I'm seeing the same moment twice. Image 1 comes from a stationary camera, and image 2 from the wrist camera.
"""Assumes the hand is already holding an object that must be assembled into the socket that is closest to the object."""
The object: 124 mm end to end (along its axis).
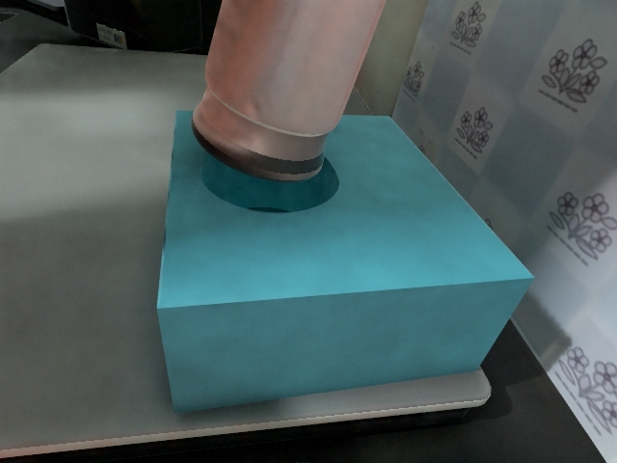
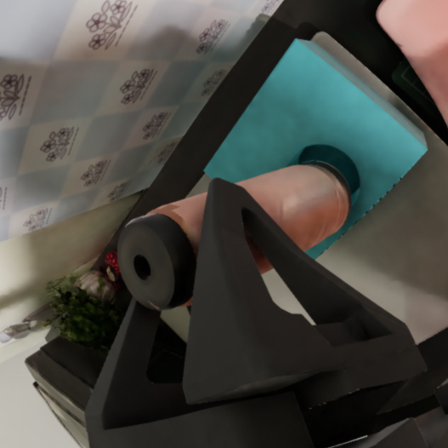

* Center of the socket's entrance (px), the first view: (271, 171)
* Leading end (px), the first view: (258, 144)
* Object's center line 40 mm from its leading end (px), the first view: (297, 24)
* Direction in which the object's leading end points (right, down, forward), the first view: [-0.36, 0.75, 0.55]
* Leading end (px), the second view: (315, 199)
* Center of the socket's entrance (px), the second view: (320, 183)
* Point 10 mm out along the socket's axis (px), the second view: (316, 189)
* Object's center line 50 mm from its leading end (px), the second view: (270, 218)
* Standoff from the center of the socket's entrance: 6.5 mm
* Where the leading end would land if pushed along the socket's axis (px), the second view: (317, 195)
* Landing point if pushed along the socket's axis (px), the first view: (257, 161)
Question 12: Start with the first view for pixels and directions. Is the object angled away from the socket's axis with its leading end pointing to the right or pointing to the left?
Left
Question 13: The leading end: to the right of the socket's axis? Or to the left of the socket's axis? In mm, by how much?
Left, 5.0 mm
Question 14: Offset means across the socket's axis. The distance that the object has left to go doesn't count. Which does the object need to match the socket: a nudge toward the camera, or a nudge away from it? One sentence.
It needs a nudge toward the camera.
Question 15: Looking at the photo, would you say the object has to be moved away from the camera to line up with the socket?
No
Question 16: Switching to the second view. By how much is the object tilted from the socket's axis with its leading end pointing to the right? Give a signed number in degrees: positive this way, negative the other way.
11
